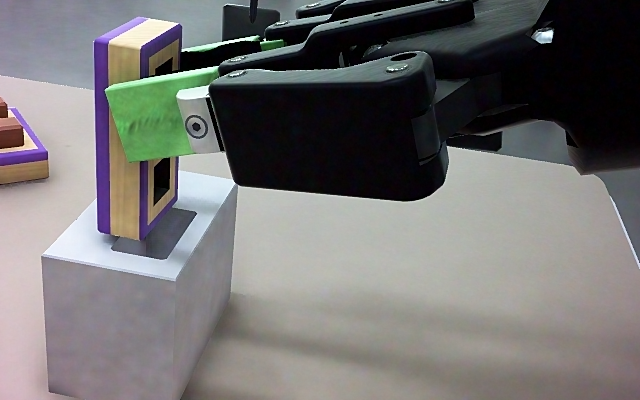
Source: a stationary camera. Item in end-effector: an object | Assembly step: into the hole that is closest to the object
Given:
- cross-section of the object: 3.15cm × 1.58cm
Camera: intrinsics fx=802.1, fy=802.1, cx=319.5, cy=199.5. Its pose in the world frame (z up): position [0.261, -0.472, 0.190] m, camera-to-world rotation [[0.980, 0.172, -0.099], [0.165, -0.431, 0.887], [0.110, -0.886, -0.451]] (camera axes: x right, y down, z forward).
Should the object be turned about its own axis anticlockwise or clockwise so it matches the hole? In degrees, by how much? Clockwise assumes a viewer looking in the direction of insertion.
3° anticlockwise
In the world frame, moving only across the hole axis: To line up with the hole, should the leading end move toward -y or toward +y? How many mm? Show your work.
Move to the right ≈ 5.6 mm, along [0.94, 0.34, 0.00]
Move away from the viewer ≈ -4.2 mm, along [-0.34, 0.94, 0.00]
y: 5.6 × 0.34 + -4.2 × 0.94 = -2.0 mm
Answer: 2.0 mm -y
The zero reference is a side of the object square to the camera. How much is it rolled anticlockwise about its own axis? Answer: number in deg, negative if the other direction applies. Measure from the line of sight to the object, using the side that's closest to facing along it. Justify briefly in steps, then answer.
Across its leading end, its midline runs from [117, 212] to [161, 221]
Square to the camera, that would run from [114, 216] to [163, 216]
So it's rolled about 23° clockwise
Answer: -23
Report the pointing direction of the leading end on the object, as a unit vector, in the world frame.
[0.01, -0.01, -1.00]
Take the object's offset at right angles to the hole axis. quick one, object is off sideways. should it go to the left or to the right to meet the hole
to the right
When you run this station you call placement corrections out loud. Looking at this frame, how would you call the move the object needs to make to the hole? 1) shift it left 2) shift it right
2
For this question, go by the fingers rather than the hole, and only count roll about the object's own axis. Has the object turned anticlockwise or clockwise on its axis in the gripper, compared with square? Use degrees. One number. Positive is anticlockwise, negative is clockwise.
1
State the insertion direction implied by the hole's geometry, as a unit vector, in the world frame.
[0.00, 0.00, -1.00]
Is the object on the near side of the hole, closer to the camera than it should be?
No
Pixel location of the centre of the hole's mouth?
[156, 230]
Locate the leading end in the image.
[139, 216]
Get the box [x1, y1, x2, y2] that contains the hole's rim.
[109, 203, 198, 260]
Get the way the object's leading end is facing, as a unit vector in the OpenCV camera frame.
[-0.10, 0.89, 0.44]
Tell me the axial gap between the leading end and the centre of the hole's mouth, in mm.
2.7
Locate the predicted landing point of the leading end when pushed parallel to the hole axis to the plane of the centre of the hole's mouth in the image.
[139, 223]
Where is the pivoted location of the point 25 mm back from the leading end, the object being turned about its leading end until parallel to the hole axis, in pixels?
[139, 148]
